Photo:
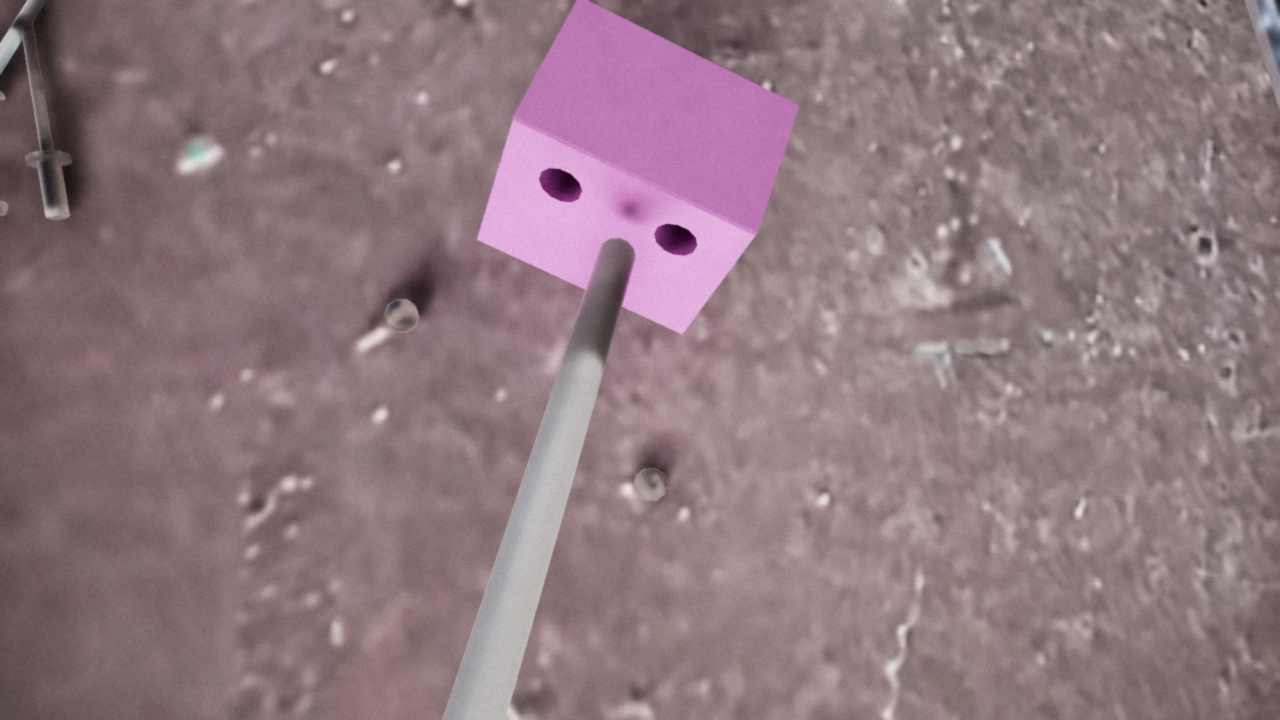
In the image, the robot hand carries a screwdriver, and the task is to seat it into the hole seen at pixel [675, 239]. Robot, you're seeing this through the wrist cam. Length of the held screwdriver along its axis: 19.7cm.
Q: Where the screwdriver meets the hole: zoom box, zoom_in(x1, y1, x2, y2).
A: zoom_in(480, 100, 840, 460)
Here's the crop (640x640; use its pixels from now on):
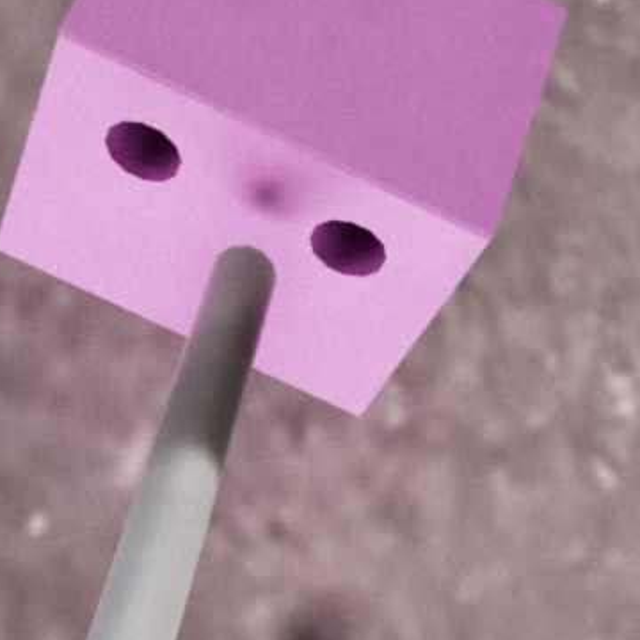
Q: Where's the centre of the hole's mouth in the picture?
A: (347, 248)
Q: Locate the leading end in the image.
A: (247, 261)
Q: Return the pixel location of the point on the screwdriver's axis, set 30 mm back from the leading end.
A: (161, 545)
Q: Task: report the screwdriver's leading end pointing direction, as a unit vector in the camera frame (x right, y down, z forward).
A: [0.18, -0.72, 0.67]
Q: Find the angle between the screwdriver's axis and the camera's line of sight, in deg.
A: 42.3°
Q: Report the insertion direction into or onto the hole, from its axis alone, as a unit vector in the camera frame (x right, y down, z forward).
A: [0.30, -0.80, 0.51]
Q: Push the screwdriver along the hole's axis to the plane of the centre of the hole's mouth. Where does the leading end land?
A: (271, 204)
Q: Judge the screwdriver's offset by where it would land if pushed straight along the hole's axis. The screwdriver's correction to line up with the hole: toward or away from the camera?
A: Away
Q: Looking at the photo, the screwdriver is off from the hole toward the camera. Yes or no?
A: Yes
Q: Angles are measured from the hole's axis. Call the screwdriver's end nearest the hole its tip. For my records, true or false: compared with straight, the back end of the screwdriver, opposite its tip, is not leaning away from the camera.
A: True
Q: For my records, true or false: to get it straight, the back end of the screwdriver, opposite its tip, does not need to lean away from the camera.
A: False
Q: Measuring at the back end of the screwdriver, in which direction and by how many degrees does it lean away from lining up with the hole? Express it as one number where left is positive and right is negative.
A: -4.4°
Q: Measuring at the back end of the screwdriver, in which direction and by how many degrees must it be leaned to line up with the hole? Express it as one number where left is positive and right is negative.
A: +4.4°
